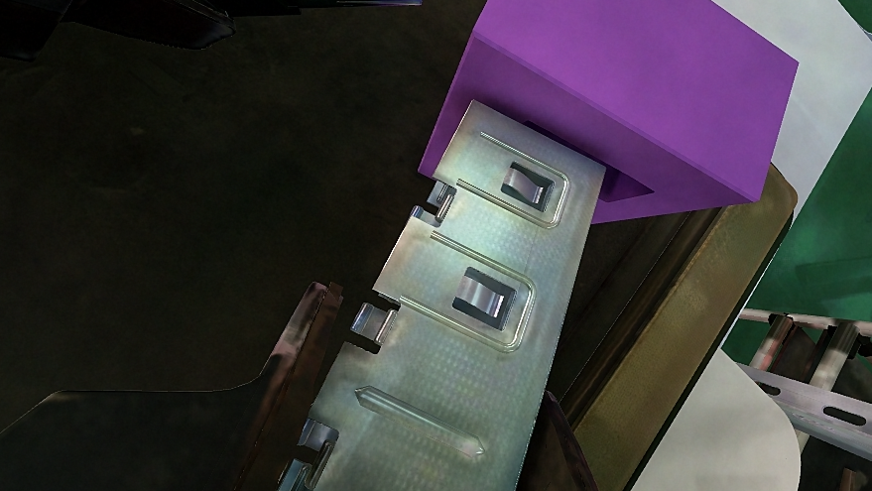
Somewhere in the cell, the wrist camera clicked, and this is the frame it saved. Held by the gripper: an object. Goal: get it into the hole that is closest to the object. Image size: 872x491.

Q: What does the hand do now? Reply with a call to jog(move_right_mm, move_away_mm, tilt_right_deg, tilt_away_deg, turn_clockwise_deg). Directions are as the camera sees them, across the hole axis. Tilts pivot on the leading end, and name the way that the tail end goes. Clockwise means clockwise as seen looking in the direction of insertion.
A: jog(11.1, 8.3, -1, 11, 7)
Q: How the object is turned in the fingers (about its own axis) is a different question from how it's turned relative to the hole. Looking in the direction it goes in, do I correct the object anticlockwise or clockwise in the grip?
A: clockwise
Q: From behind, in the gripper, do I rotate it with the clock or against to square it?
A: with
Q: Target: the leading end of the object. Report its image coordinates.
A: [529, 146]
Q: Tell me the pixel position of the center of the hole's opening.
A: [572, 166]
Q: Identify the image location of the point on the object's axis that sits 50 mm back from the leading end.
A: [433, 366]
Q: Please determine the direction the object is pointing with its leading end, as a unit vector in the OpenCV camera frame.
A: [0.40, -0.84, 0.37]
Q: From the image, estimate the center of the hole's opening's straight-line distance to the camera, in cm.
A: 9.1 cm
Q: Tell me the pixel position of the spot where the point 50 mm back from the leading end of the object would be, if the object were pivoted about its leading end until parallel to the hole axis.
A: [436, 360]
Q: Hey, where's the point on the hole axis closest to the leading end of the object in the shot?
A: [568, 176]
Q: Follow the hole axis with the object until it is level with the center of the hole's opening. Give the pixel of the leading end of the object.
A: [534, 135]
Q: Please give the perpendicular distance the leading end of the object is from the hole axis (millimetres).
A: 13.9 mm
